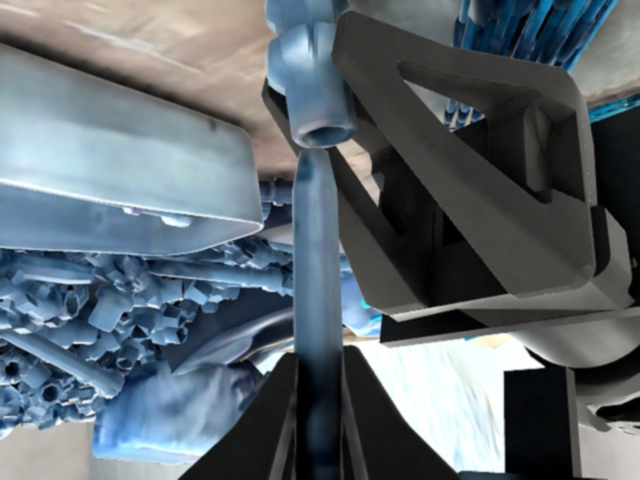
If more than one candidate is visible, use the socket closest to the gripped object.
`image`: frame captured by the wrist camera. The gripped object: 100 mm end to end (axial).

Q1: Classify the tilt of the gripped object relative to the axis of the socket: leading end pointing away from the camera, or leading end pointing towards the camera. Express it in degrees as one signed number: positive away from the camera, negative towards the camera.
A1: 1

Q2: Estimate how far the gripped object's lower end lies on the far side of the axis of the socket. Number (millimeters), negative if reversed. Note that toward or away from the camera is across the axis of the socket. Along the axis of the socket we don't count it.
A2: 3.6

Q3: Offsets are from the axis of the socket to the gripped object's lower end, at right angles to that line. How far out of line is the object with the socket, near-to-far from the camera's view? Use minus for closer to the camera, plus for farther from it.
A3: +3.6 mm
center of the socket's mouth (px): [325, 136]
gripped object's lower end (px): [313, 152]
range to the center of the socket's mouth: 12.5 cm
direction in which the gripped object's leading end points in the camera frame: [-0.03, -0.98, 0.21]
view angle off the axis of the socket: 68°
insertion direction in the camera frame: [-0.14, -0.97, 0.20]
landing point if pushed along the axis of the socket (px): [312, 144]
